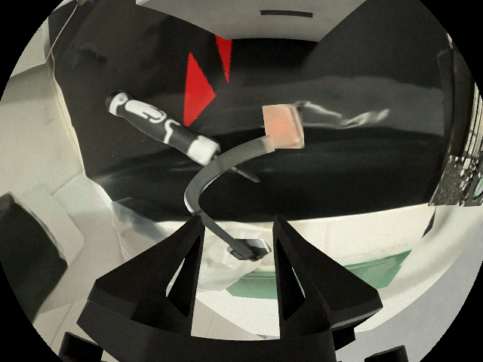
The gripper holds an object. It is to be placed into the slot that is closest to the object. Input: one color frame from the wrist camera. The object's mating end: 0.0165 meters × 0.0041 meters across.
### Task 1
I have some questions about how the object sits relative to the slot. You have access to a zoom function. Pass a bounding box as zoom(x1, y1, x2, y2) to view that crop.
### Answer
zoom(130, 0, 420, 290)
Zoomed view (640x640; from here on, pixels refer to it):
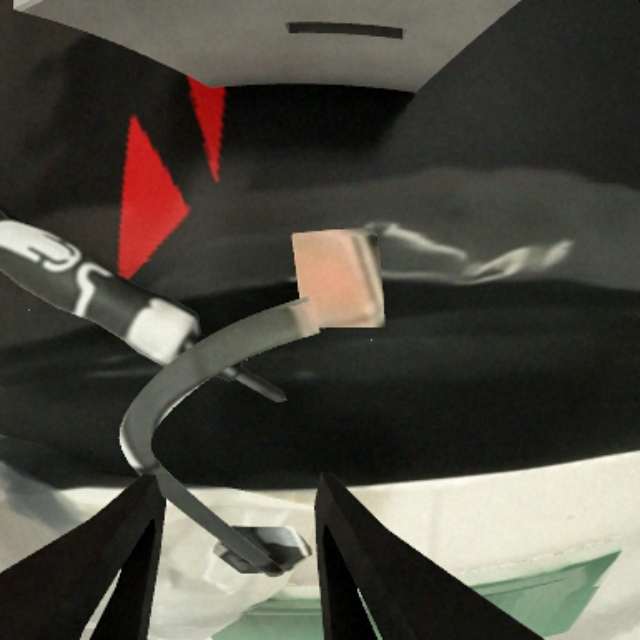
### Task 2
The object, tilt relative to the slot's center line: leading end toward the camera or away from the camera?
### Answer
toward
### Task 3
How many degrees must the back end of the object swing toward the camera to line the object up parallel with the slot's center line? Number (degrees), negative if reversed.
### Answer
+7.3
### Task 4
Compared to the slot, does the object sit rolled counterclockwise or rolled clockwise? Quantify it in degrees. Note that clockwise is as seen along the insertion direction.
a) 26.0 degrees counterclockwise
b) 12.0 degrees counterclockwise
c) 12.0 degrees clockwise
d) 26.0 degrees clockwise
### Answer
c
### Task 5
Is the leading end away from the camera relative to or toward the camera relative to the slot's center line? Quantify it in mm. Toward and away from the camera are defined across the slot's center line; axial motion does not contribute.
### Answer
away, 4.2 mm
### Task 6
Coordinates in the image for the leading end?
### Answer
(341, 228)
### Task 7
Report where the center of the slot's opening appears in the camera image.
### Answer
(345, 28)
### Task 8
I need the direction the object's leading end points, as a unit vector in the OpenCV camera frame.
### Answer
[-0.02, -0.75, -0.67]
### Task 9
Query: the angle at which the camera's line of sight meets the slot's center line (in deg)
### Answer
69.1 degrees
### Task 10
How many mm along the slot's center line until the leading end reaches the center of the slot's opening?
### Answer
34.1 mm
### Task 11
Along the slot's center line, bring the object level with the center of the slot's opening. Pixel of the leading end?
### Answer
(344, 36)
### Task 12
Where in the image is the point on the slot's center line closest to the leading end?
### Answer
(343, 232)
